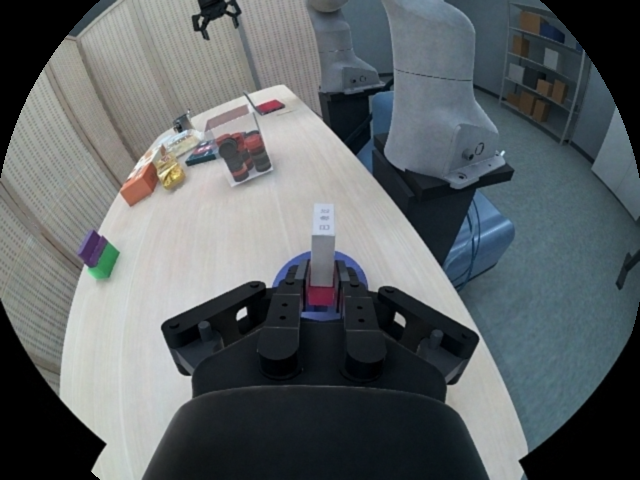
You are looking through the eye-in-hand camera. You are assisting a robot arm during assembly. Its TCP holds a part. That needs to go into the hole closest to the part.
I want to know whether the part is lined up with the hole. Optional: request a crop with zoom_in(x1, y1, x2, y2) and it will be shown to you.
zoom_in(250, 190, 390, 330)
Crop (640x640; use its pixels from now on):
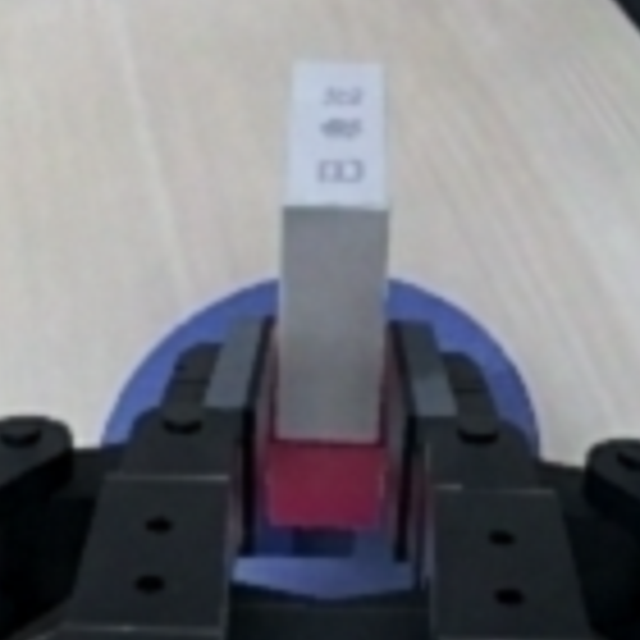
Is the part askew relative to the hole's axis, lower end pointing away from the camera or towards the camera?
Towards
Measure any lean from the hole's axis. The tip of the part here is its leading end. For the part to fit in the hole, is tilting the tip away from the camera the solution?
Yes
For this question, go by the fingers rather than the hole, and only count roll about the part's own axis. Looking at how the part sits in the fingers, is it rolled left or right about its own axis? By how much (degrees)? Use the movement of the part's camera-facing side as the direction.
0°
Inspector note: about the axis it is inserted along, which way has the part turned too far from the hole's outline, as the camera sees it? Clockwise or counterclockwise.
counterclockwise
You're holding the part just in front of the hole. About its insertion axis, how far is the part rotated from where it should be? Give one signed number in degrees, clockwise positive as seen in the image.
-4°
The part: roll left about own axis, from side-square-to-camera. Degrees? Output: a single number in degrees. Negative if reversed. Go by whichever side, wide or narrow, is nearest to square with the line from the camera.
0
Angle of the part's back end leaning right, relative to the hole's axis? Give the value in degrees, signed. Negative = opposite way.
13
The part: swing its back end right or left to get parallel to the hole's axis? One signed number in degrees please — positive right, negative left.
-13
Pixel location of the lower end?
[326, 435]
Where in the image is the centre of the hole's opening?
[309, 455]
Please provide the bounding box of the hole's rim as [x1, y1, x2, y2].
[247, 362, 366, 558]
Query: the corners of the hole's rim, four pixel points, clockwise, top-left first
[270, 363], [366, 362], [353, 558], [247, 555]
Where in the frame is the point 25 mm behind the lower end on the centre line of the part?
[330, 337]
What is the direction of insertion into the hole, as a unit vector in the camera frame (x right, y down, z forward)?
[0.16, 0.61, 0.77]
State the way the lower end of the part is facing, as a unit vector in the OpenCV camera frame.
[-0.02, 0.76, 0.65]
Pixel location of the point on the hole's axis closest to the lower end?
[302, 437]
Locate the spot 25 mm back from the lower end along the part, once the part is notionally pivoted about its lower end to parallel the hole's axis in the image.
[301, 363]
